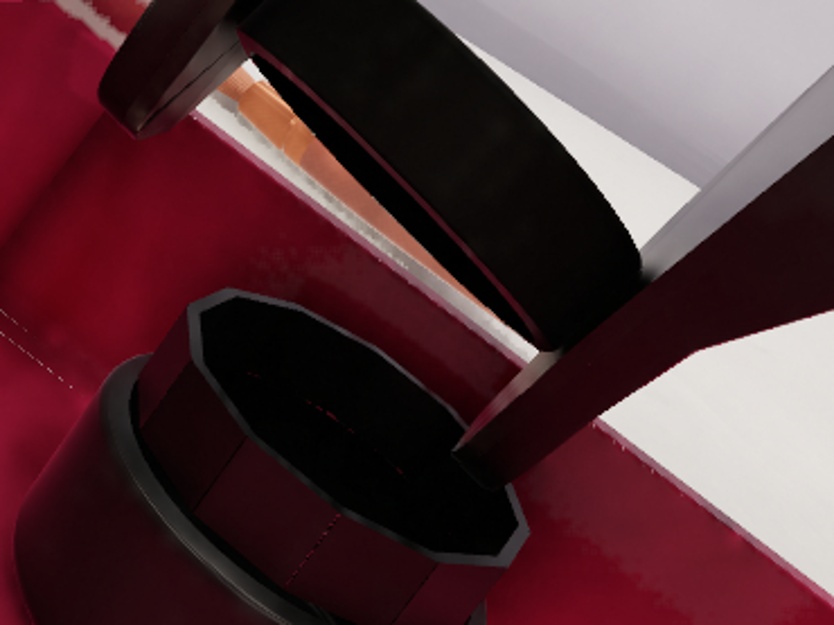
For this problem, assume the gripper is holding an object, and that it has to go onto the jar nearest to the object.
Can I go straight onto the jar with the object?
Not yet. Swing the object's top 9° left and 19° toward the camera, pivoting on its bottom. Move the object 10.8 mm right and 8.2 mm toward the camera. Then slide it straight on.
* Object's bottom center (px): (390, 198)
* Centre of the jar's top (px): (360, 420)
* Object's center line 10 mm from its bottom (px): (459, 130)
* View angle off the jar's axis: 69°
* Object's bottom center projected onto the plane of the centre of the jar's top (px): (293, 334)
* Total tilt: 21°
